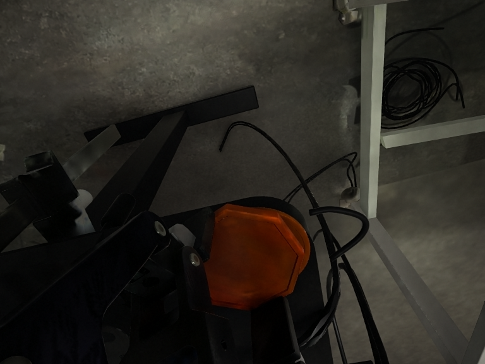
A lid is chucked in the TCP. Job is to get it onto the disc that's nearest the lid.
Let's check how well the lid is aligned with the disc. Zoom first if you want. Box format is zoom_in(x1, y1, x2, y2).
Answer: zoom_in(130, 94, 400, 364)
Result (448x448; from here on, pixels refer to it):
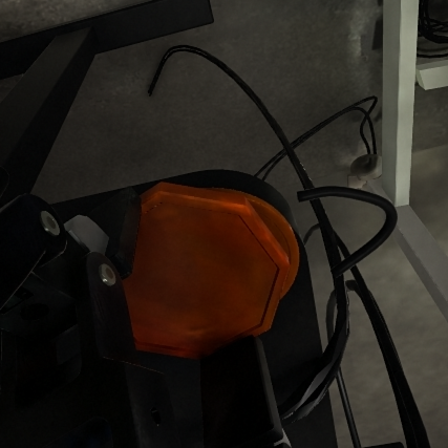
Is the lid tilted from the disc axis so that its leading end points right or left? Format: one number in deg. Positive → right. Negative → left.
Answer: 3
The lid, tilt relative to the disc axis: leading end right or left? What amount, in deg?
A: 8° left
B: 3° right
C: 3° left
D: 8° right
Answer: B
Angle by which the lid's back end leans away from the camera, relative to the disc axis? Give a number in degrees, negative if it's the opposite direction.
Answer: -7
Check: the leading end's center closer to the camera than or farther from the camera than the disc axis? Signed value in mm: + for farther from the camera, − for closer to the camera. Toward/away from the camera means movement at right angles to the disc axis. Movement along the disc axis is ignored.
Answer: -8.0
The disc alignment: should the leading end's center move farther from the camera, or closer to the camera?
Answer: farther
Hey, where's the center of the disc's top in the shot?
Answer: (207, 268)
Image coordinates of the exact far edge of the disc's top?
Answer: (209, 329)
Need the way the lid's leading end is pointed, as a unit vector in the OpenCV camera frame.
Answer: [0.03, -0.39, 0.92]
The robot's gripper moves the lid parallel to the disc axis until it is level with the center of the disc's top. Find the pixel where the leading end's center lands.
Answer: (184, 252)
